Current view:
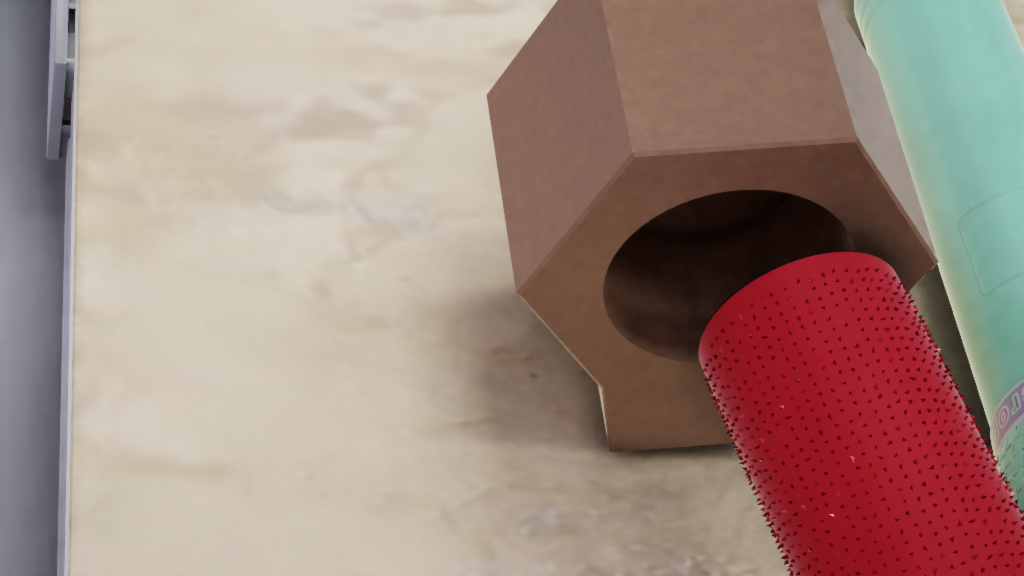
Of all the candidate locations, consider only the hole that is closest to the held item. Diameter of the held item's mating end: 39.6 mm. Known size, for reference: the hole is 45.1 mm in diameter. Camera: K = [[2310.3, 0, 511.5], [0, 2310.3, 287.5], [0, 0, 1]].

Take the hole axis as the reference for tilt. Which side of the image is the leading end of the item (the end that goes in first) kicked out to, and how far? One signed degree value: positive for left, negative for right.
10°
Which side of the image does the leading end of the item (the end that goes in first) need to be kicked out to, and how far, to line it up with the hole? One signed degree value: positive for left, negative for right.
-10°
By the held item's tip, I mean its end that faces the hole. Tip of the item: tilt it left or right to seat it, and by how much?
Right by 10°
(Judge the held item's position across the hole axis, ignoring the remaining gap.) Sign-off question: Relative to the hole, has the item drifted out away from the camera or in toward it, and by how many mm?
Out away from the camera, 7 mm
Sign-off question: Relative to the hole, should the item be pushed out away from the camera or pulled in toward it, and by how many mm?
In toward the camera, 7 mm
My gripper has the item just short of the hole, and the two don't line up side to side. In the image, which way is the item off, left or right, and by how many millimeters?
Right, 10 mm
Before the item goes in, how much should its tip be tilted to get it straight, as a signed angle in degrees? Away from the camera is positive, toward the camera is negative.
+7°
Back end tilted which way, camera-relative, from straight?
Away from the camera.
